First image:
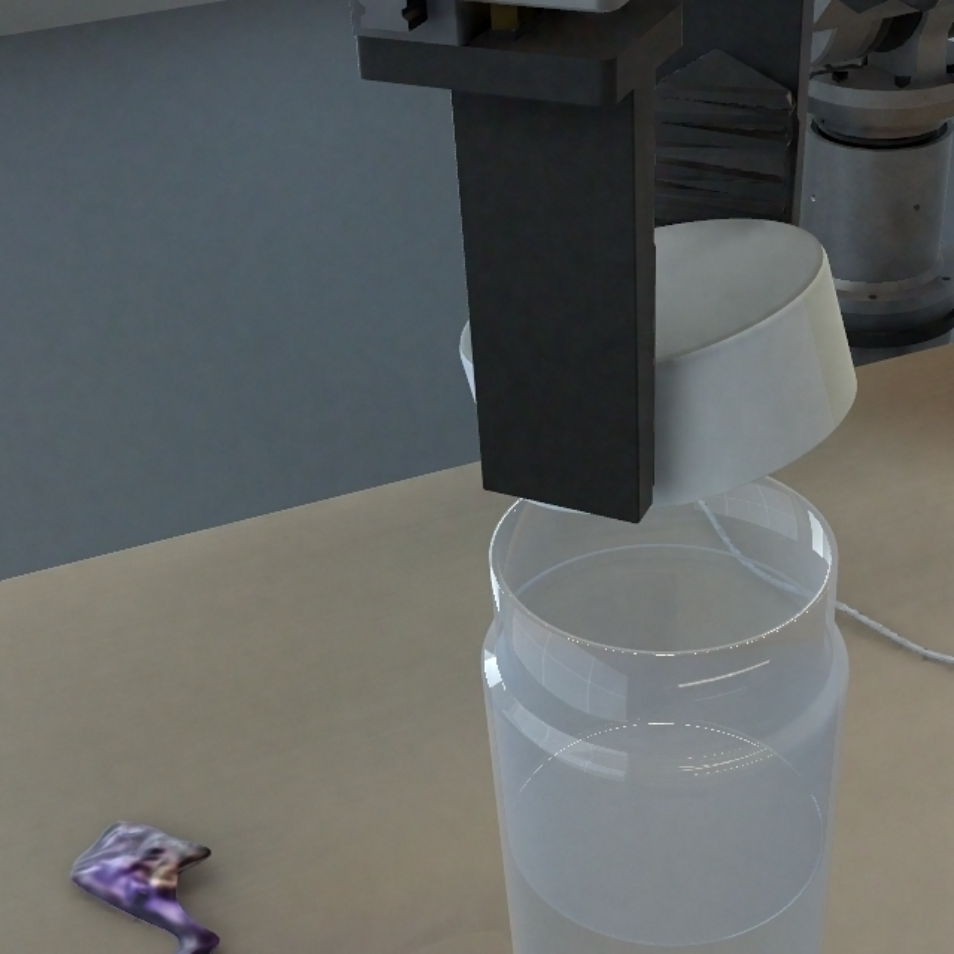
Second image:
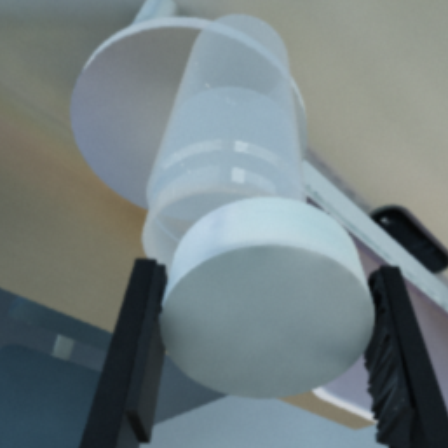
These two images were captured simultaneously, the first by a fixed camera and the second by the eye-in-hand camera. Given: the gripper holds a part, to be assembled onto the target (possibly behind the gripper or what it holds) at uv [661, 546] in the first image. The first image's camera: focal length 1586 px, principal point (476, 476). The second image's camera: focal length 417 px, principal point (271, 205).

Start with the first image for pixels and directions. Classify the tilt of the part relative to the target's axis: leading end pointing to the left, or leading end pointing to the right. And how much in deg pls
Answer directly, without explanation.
14° right

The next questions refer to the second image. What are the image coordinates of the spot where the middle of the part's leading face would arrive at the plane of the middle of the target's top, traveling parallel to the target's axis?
(265, 242)

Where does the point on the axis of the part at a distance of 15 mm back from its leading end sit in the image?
(267, 306)

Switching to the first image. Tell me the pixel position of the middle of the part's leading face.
(672, 419)

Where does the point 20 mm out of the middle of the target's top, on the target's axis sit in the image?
(662, 455)

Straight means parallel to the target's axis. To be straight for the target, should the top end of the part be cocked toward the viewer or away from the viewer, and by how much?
Toward the viewer, 5°

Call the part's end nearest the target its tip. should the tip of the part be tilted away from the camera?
yes

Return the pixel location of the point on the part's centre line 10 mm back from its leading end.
(660, 372)

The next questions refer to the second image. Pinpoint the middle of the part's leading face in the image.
(266, 277)

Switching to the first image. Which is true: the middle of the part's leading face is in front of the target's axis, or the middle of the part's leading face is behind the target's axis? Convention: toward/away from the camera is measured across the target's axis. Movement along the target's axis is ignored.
behind

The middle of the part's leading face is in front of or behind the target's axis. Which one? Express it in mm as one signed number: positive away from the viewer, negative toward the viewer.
17.3

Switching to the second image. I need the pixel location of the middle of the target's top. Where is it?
(223, 247)

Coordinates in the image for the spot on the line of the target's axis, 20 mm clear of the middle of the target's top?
(220, 289)

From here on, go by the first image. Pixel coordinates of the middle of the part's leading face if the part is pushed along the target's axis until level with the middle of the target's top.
(671, 494)
